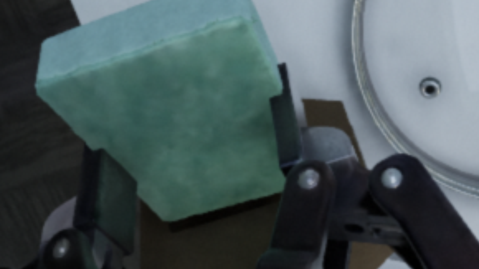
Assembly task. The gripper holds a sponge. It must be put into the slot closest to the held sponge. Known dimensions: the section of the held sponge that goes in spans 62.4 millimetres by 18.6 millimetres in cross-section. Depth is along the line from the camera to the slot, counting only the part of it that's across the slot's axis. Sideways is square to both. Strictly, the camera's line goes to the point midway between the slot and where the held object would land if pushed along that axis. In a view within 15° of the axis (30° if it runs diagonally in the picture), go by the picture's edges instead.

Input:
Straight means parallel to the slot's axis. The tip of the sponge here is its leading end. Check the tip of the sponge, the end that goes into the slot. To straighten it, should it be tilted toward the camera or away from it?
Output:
Toward the camera
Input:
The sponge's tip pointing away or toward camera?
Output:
away
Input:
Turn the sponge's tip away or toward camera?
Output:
toward
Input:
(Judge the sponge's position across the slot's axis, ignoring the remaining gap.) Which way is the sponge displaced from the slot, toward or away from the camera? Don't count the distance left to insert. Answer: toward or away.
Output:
toward
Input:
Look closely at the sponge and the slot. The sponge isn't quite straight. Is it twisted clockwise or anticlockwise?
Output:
clockwise
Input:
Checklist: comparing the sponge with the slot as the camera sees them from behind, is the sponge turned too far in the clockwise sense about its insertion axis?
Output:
Yes
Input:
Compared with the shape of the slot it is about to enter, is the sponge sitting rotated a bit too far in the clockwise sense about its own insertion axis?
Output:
Yes
